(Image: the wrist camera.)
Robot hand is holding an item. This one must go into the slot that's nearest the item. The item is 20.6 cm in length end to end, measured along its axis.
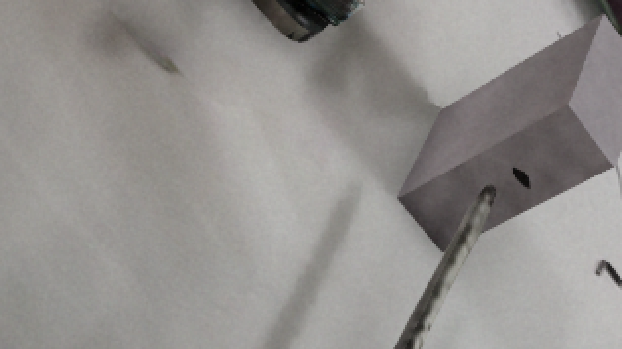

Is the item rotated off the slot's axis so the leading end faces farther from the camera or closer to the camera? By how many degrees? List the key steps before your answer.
Leading end at (492, 187)
50 mm back along its center line: (416, 334)
If it were straight, that would be at (430, 331)
The difference has a component of 7.9 px farther from the camera
At about 3.66 px/mm, that's 7.9 / 3.66 = 2.2 mm
Its back end leans asin(2.2 / 50) = 3° that way, so its leading end points closer to the camera
=> Closer, 3°
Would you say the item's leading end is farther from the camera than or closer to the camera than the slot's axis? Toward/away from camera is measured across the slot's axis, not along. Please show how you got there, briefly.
Leading end at (492, 187), slot at (522, 177)
Gap along the axis ≈ 4.9 mm
Pushed straight in, it lands at (497, 175)
Its miss has a component of 7.1 px farther from the camera
Scale that way ≈ 3.7 px/mm
Offset = 7.1 / 3.7 = 1.9 mm
=> Farther
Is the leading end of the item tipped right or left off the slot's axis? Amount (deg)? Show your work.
Leading end at (492, 187)
50 mm back along its center line: (416, 334)
If it were straight, that would be at (430, 331)
The difference has a component of 12.3 px left
At about 5.06 px/mm, that's 12.3 / 5.06 = 2.4 mm
Its back end leans asin(2.4 / 50) = 3° that way, so its leading end points right
=> Right, 3°
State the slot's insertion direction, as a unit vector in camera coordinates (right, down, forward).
[0.31, -0.69, 0.65]
